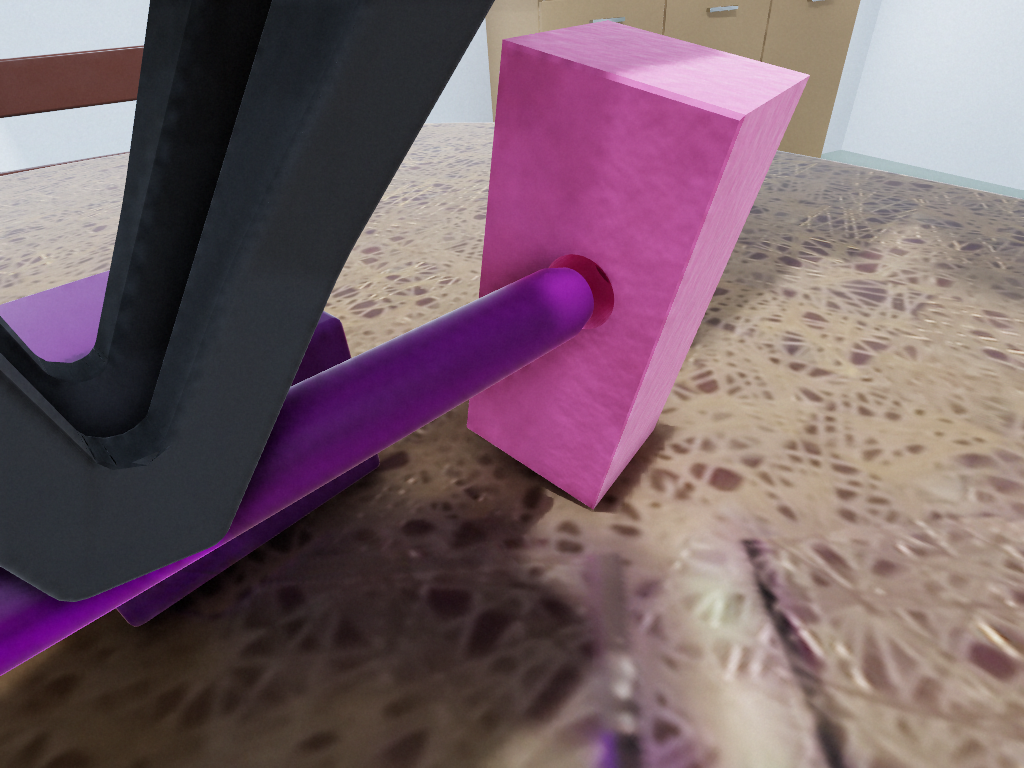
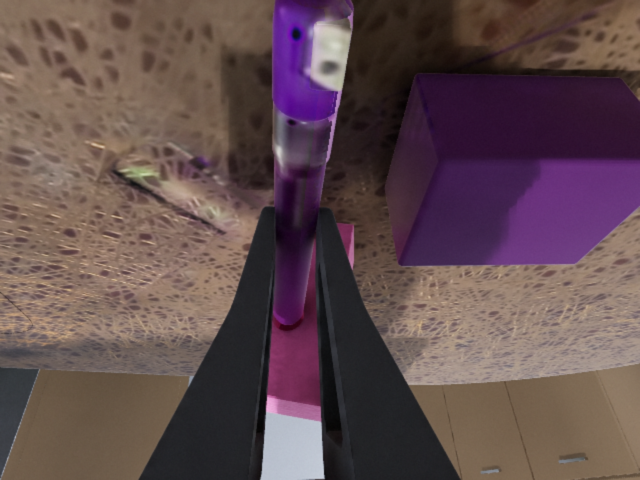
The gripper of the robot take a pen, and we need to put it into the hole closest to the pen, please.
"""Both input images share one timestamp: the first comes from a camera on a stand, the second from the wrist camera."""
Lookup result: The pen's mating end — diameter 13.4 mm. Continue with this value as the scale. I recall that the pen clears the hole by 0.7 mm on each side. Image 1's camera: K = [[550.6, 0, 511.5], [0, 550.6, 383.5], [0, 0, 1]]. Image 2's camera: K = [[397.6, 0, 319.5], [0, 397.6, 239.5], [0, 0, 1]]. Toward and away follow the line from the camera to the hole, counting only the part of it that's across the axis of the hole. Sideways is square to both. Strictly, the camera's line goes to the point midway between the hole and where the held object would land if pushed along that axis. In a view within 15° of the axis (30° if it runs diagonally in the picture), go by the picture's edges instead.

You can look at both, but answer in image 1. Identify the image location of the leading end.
[570, 296]
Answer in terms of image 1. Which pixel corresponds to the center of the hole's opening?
[578, 293]
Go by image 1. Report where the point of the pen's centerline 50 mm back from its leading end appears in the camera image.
[320, 428]
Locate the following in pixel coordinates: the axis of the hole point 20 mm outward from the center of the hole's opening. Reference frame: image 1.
[515, 342]
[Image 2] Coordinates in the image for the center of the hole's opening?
[287, 315]
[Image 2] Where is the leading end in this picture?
[287, 313]
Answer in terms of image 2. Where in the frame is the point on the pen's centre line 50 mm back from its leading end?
[292, 254]
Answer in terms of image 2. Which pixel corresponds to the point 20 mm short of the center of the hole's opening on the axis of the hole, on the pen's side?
[280, 295]
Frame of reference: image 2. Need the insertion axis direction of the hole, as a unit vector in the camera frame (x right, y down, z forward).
[0.08, 0.56, 0.82]
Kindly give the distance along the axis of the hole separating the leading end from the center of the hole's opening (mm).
2 mm
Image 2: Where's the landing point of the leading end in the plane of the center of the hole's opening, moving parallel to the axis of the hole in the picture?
[288, 315]
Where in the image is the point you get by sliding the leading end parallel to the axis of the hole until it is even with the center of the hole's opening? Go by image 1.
[576, 291]
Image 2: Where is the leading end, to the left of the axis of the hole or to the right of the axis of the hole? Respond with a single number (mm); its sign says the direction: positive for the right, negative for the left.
0
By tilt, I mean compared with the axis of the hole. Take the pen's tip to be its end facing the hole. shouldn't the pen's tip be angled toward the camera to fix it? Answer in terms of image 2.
yes
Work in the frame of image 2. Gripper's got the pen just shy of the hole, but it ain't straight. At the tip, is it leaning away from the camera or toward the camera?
Away
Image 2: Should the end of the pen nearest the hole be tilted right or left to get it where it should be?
right
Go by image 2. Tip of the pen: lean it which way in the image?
Right
